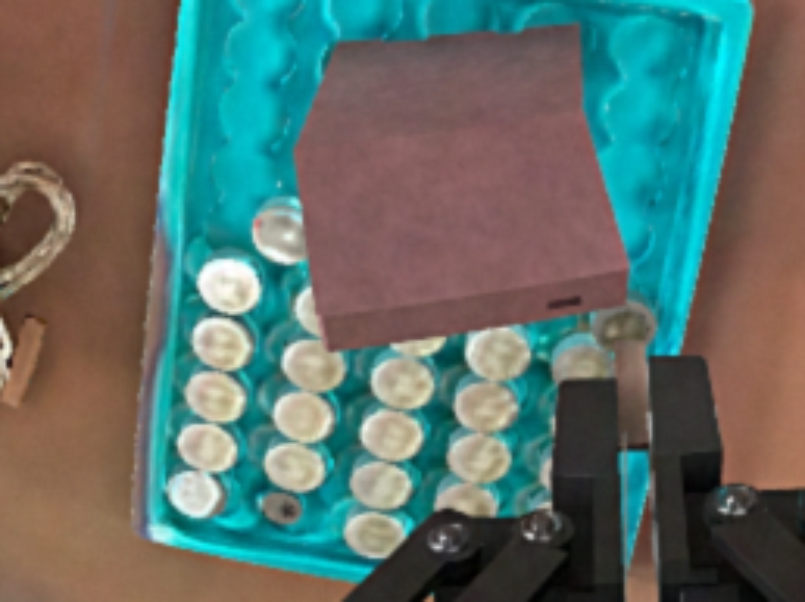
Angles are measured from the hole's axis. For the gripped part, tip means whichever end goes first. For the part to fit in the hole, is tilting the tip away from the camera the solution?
No
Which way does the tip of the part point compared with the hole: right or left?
Right
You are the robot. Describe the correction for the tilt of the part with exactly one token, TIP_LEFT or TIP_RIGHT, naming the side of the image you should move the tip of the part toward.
TIP_LEFT
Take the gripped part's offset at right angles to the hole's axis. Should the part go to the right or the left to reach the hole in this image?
The left
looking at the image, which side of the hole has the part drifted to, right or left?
right
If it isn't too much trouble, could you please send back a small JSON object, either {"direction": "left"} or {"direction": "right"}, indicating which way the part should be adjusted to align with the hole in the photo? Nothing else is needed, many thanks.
{"direction": "left"}
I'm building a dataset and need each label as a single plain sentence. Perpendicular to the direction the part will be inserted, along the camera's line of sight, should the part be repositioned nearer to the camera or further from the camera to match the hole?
It should be repositioned nearer to the camera.
